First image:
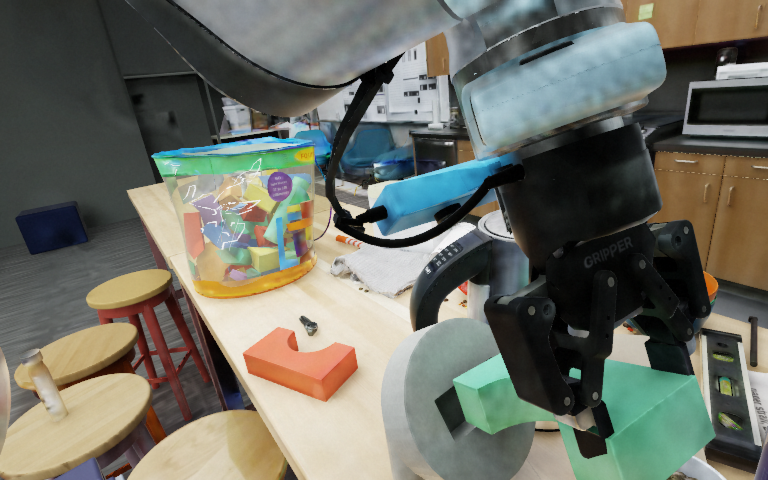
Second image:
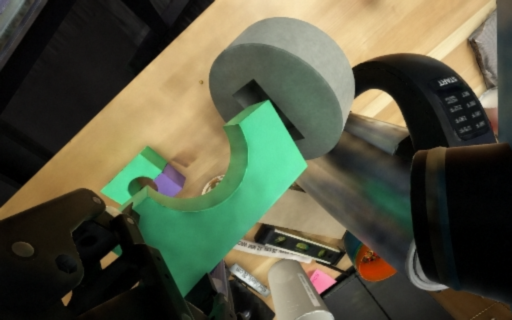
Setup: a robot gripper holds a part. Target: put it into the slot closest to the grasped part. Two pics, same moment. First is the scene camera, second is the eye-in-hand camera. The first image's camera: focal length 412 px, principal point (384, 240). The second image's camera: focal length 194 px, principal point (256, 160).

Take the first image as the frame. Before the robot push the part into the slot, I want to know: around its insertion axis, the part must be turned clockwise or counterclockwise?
Counterclockwise
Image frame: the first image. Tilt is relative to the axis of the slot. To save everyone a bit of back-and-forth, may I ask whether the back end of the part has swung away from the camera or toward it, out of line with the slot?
Toward
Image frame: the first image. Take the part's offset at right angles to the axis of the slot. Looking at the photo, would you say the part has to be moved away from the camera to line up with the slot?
No
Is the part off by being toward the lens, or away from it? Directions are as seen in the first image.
Away from the lens, 13.7 mm.
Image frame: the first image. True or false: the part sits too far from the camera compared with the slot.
True
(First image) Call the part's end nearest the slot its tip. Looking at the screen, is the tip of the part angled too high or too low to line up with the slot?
Too high
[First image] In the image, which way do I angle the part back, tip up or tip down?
Tip down
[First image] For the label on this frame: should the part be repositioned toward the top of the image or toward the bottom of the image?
Bottom
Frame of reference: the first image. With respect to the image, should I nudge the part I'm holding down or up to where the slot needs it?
down
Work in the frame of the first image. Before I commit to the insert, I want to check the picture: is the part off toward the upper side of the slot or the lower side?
It's off toward the upper side in the picture.
